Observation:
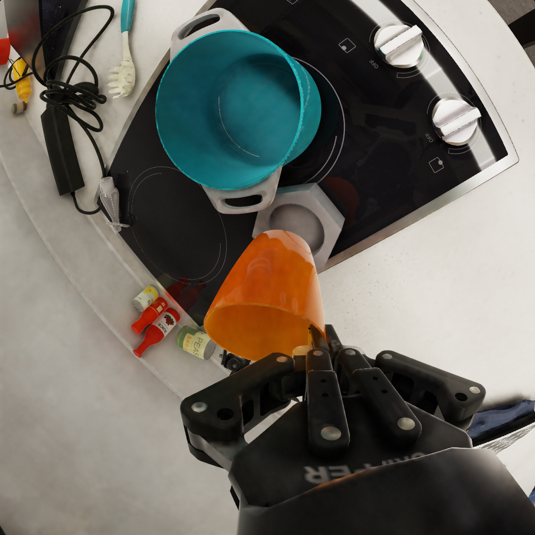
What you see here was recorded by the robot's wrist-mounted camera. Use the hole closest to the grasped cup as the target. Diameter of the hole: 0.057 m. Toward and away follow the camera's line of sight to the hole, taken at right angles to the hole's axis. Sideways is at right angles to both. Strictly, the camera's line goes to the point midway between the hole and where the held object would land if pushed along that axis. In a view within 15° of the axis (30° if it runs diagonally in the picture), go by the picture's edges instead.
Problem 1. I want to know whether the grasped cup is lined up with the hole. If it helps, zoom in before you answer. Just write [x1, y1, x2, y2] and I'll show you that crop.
[150, 180, 360, 390]
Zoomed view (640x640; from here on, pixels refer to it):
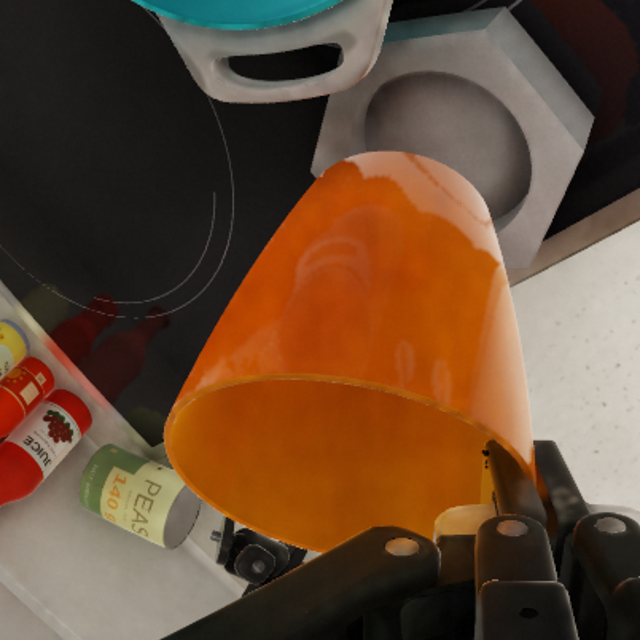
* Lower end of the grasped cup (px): [397, 223]
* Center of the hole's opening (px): [437, 161]
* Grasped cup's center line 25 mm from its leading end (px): [383, 292]
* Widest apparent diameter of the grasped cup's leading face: 189 px
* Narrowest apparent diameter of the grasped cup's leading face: 137 px
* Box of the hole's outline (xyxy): [349, 71, 531, 244]
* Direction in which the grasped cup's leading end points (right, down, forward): [0.17, -0.72, 0.67]
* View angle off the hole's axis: 30.1°
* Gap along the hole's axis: 32.6 mm
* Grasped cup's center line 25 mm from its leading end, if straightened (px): [363, 272]
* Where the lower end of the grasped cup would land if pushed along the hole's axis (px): [433, 172]
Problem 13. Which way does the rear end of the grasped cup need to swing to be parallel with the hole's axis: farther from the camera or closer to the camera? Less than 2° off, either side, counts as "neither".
Closer
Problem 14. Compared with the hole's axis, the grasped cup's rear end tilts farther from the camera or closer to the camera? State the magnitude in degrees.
6.1° farther
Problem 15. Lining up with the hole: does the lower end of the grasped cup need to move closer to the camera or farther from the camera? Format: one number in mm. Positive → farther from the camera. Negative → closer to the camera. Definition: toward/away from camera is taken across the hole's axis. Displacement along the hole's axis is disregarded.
-3.8
